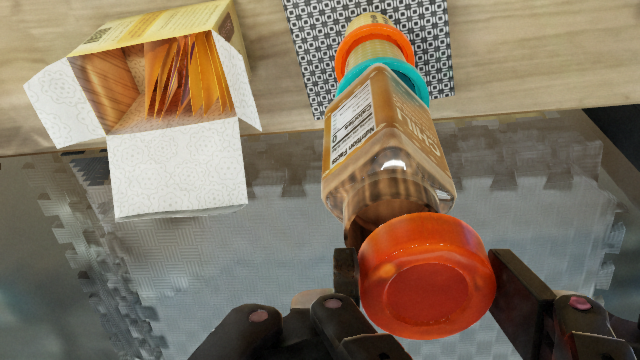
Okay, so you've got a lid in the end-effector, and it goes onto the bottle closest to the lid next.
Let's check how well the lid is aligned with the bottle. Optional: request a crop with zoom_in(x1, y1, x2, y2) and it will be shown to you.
zoom_in(260, 90, 530, 360)
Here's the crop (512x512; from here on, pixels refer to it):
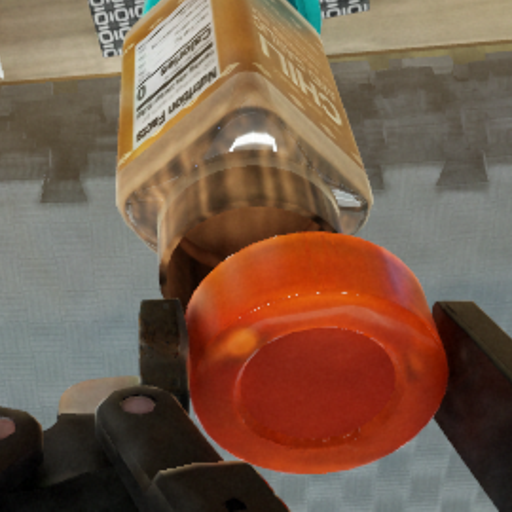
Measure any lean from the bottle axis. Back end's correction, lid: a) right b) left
b
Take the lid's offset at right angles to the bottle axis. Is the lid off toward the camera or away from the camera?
away from the camera
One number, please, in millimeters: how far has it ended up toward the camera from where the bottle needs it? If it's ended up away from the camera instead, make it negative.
-3 mm
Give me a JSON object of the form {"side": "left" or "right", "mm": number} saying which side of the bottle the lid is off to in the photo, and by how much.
{"side": "right", "mm": 8}
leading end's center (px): [303, 329]
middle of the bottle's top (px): [253, 277]
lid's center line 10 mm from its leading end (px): [313, 368]
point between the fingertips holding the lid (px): [300, 343]
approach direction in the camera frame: [0.03, -0.56, 0.82]
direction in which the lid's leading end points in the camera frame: [0.01, -0.54, 0.84]
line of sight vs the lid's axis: 43 deg
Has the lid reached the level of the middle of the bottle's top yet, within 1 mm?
no
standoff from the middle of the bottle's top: 13 mm
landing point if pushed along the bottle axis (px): [294, 282]
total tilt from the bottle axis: 2 deg
